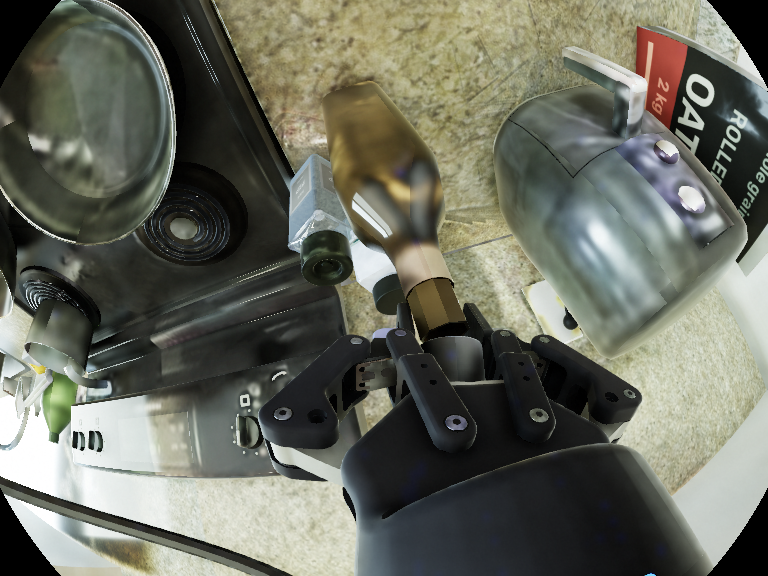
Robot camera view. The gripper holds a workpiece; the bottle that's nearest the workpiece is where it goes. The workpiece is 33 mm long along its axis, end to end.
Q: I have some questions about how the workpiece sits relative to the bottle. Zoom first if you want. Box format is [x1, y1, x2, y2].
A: [380, 270, 500, 390]
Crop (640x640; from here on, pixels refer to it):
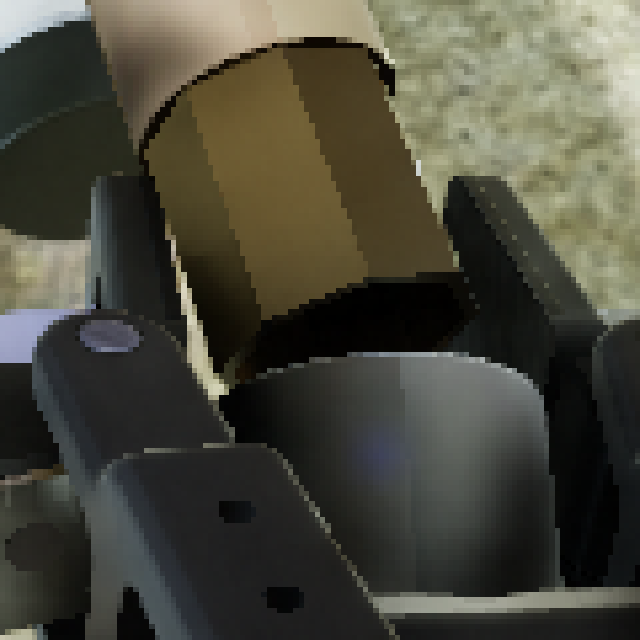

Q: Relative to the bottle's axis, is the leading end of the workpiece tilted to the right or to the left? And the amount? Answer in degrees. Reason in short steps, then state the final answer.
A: Leading end at (367, 410)
10 mm back along its center line: (375, 520)
If it were straight, that would be at (403, 512)
The difference has a component of 29.4 px to the left
At about 11.74 px/mm, that's 29.4 / 11.74 = 2.5 mm
Its tail end leans asin(2.5 / 10) = 14° that way, so its leading end points to the right
Answer: Right, 14°
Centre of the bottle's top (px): (351, 344)
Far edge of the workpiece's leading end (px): (386, 461)
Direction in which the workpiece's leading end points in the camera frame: [0.02, -0.86, 0.52]
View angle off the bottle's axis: 67°
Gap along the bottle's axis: 7.8 mm
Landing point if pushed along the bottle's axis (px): (340, 334)
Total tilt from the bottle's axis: 15°
